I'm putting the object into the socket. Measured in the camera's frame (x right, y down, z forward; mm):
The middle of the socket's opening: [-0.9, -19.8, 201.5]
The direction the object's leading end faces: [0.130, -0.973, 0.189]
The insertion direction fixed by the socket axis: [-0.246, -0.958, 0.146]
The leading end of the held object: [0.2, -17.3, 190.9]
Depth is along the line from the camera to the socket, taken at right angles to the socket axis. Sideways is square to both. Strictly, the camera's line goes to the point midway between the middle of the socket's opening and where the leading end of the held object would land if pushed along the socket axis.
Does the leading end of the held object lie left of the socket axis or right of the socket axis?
right
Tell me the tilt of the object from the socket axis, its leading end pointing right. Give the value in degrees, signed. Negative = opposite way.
21
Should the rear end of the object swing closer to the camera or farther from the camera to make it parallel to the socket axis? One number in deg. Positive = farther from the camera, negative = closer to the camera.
4
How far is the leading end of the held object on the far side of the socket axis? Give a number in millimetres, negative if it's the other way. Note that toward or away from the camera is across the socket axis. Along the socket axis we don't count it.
-10.1
